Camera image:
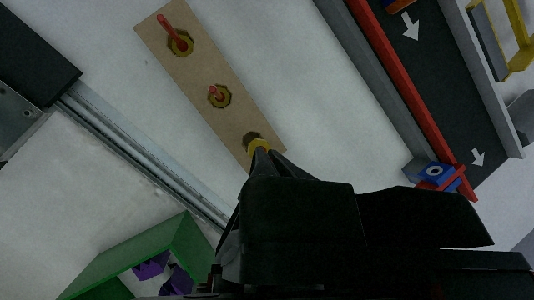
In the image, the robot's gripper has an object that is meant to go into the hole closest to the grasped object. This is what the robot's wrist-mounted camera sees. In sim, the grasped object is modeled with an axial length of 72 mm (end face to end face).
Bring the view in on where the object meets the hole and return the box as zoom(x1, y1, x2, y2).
zoom(190, 80, 290, 180)
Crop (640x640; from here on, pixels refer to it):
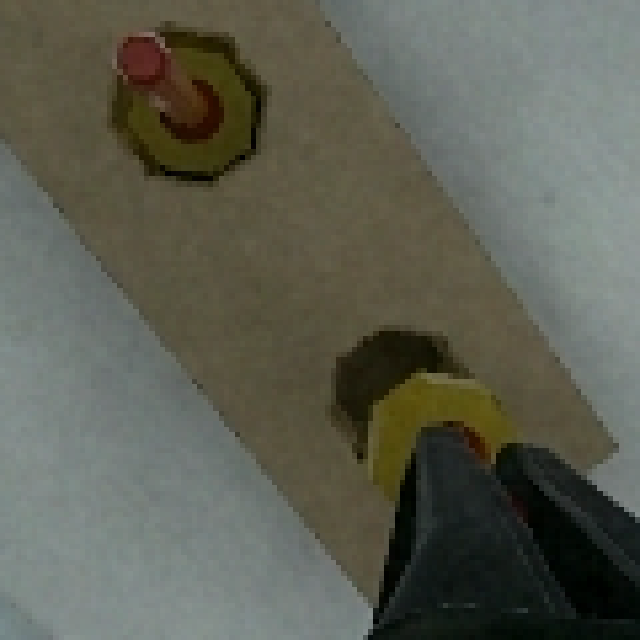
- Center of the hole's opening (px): (401, 398)
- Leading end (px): (420, 422)
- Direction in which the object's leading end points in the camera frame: [-0.20, -0.20, 0.96]
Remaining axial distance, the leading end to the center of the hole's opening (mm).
Hard to tell when looking along the axis: probably 11 to 34 mm. A look from the side would settle it.
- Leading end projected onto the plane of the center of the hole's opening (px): (409, 405)
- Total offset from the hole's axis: 2.0 mm
